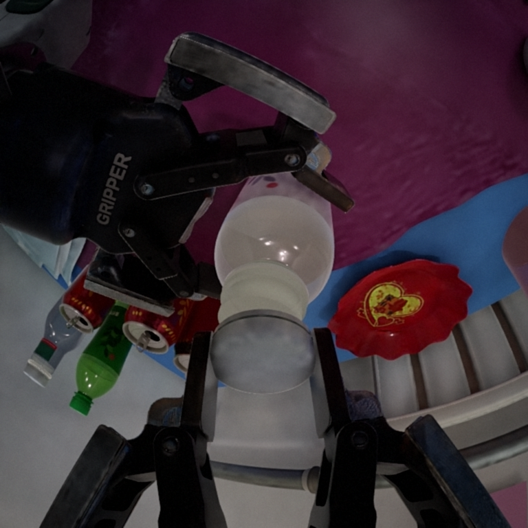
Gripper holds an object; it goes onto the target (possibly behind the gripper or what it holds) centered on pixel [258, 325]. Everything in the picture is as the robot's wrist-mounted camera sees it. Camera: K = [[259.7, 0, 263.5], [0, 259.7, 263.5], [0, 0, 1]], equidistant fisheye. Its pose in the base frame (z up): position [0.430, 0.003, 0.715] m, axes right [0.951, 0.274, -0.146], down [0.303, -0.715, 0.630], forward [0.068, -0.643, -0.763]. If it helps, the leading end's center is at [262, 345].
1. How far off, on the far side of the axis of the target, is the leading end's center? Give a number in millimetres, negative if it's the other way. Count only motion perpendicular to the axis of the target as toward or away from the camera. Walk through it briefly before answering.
Leading end at [262, 345], target at [258, 325]
Gap along the axis ≈ 9.8 mm
Pushed straight on, it lands at [266, 325]
Its miss has a component of 0.5 px towards the camera
Scale that way ≈ 1.42 px/mm
Offset = 0.5 / 1.42 = 0.4 mm
Final answer: -0.4
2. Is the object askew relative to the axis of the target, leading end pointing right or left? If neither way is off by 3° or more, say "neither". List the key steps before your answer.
Leading end at [262, 345]
10 mm back along its center line: [262, 366]
If it were straight, that would be at [258, 367]
The difference has a component of 3.4 px right
At about 2.74 px/mm, that's 3.4 / 2.74 = 1.2 mm
Its back end leans asin(1.2 / 10) = 7° that way, so its leading end points left
Final answer: Left
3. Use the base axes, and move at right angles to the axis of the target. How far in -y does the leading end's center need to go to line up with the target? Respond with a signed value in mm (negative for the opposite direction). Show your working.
Move right ≈ -3.0 mm, along [0.99, 0.16, 0.00]
Move away from the camera ≈ 0.4 mm, along [0.16, -0.99, 0.00]
y: -3.0 × 0.16 + 0.4 × -0.99 = -0.9 mm
Final answer: 0.9
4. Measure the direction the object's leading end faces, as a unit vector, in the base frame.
[-0.10, -0.16, -0.98]
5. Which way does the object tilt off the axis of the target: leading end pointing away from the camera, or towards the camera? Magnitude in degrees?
Away, 8°
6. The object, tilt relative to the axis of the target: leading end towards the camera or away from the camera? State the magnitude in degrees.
Away, 8°
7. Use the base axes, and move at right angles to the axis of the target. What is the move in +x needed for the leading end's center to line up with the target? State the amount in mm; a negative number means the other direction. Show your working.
Move right ≈ -3.0 mm, along [0.99, 0.16, 0.00]
Move away from the camera ≈ 0.4 mm, along [0.16, -0.99, 0.00]
x: -3.0 × 0.99 + 0.4 × 0.16 = -2.9 mm
Final answer: -2.9
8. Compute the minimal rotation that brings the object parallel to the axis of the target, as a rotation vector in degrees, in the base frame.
[9, -6, 0]
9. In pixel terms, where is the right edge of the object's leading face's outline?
[311, 349]
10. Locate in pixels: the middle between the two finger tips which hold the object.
[262, 340]
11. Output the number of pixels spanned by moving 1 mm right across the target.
2.4
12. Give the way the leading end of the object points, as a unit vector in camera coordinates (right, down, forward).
[0.01, -0.54, 0.84]
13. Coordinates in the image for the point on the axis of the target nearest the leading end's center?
[254, 344]
